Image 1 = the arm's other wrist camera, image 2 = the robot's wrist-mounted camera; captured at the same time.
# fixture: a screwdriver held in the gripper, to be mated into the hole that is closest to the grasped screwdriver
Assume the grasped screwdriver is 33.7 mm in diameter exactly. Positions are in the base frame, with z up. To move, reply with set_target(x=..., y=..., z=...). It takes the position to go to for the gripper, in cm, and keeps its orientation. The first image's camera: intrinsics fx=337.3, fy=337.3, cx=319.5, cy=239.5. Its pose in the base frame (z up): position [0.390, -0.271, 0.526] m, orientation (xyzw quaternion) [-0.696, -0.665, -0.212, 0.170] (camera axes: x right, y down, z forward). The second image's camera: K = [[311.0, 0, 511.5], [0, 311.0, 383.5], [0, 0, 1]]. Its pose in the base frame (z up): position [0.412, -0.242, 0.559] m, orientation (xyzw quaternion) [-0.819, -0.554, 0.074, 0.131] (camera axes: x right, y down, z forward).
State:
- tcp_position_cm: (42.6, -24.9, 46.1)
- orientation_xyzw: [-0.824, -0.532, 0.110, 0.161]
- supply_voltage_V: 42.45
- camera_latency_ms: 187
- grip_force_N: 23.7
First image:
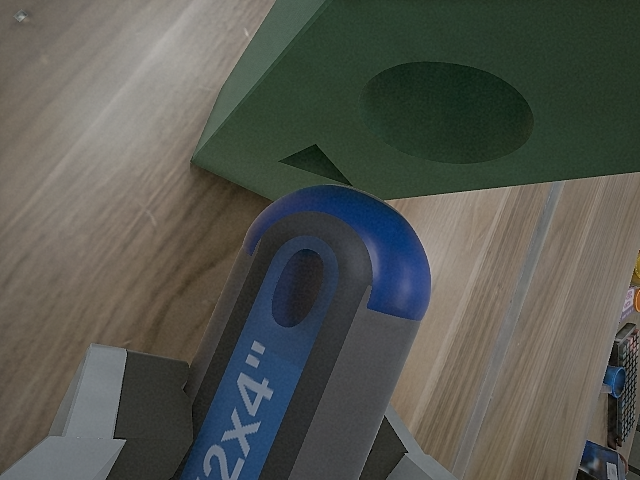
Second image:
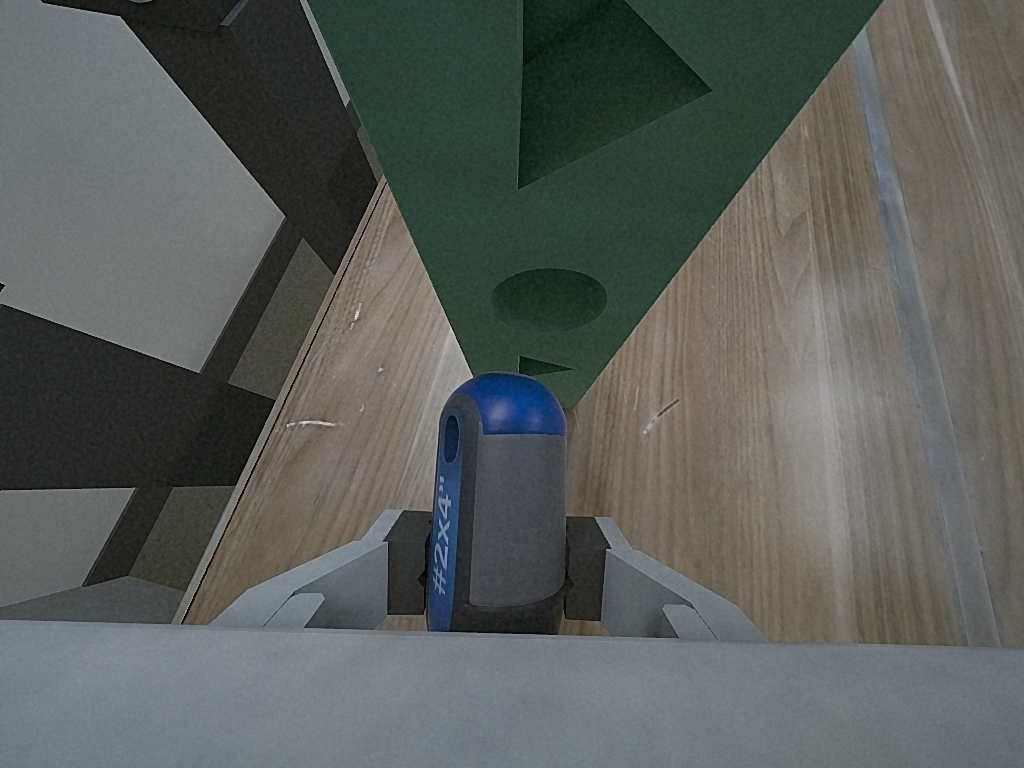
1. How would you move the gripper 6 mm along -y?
set_target(x=42.6, y=-25.5, z=46.1)
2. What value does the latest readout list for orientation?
[-0.824, -0.532, 0.110, 0.161]
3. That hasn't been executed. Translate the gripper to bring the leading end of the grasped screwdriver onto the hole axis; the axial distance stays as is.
set_target(x=43.1, y=-23.9, z=46.1)
